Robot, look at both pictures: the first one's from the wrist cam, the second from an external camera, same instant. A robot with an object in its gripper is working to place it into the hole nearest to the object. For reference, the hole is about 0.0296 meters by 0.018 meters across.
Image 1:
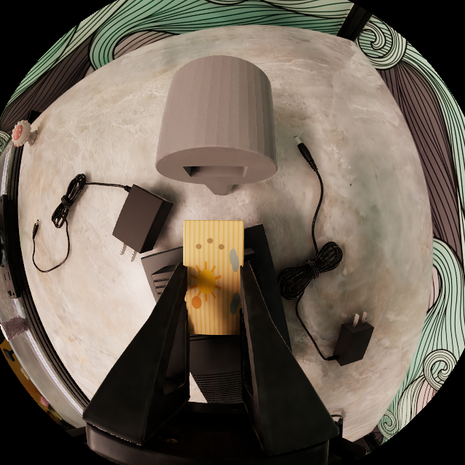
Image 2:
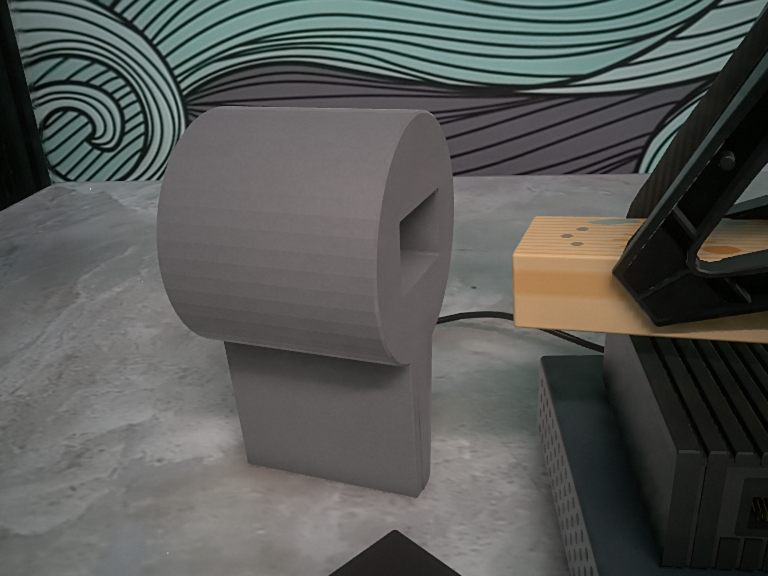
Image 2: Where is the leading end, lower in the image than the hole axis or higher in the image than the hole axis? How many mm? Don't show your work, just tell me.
Lower, 4 mm
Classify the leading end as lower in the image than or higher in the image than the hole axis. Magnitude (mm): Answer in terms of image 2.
Lower, 4 mm
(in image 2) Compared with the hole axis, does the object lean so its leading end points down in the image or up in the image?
Down
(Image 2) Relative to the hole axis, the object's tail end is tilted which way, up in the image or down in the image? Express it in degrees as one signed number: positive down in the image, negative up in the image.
-3
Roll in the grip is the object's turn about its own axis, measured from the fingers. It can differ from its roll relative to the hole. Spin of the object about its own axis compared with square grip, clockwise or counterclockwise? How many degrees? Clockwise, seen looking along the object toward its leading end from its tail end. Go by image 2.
0°
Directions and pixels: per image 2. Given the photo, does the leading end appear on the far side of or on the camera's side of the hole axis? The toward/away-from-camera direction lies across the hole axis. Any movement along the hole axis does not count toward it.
Far side
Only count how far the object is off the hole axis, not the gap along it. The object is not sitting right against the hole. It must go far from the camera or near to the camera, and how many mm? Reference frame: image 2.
Near to the camera, by 1 mm.
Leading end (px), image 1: (214, 221)
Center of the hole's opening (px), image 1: (216, 171)
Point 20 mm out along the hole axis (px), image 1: (215, 211)
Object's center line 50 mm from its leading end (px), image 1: (214, 314)
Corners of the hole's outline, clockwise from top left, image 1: (182, 166), (248, 166), (244, 177), (190, 176)
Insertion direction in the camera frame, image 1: [0.02, -1.00, -0.04]
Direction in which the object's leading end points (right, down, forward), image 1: [0.01, -1.00, 0.02]
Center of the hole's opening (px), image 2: (421, 240)
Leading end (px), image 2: (524, 268)
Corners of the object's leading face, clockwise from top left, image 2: (534, 215), (535, 281), (513, 328), (511, 253)
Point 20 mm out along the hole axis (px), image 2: (505, 247)
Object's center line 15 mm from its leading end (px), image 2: (592, 271)
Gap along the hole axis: 24 mm
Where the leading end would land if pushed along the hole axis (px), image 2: (420, 259)
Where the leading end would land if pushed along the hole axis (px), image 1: (215, 174)
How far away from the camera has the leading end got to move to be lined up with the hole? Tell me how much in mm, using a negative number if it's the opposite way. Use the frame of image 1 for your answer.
-5
